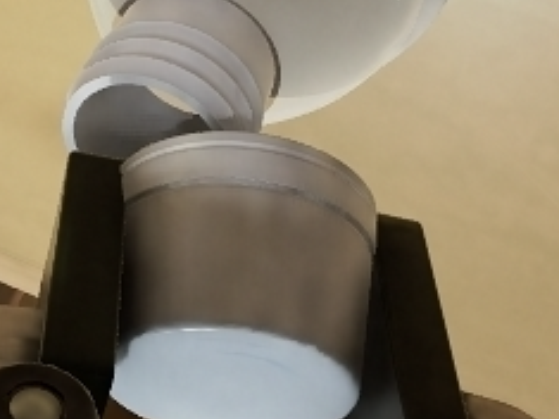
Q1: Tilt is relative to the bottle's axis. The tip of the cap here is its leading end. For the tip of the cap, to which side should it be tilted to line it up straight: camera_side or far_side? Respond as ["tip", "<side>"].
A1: ["tip", "far_side"]
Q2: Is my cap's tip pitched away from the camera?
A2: No.
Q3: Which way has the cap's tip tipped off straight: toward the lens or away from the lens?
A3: Toward the lens, by 11.0°.
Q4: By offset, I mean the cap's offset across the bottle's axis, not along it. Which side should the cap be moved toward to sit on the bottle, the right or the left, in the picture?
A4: left
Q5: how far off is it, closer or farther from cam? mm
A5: closer, 11 mm
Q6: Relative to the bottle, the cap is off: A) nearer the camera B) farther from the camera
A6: A
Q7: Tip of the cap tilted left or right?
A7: Left
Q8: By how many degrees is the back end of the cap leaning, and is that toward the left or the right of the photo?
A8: 16.3°, toward the right.
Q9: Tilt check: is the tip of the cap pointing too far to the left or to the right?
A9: left
